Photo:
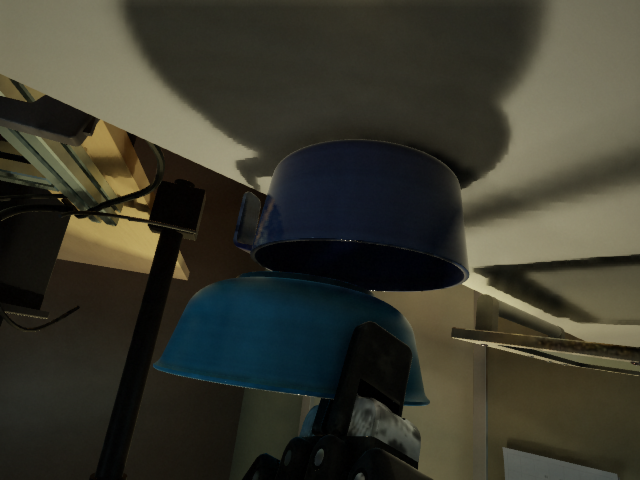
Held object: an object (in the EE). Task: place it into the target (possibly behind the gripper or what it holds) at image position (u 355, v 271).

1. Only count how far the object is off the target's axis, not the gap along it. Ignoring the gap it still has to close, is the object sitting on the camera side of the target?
Yes
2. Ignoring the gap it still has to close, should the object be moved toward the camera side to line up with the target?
No
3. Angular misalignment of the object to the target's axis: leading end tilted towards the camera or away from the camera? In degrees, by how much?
away, 2°
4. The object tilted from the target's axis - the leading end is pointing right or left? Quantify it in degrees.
0°
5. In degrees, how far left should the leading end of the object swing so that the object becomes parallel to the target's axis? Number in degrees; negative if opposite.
0
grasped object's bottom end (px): [305, 289]
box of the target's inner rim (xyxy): [255, 240, 463, 291]
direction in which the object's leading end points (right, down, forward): [0.13, -0.94, 0.32]
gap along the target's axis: 14 mm
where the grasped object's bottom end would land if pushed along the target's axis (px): [309, 262]
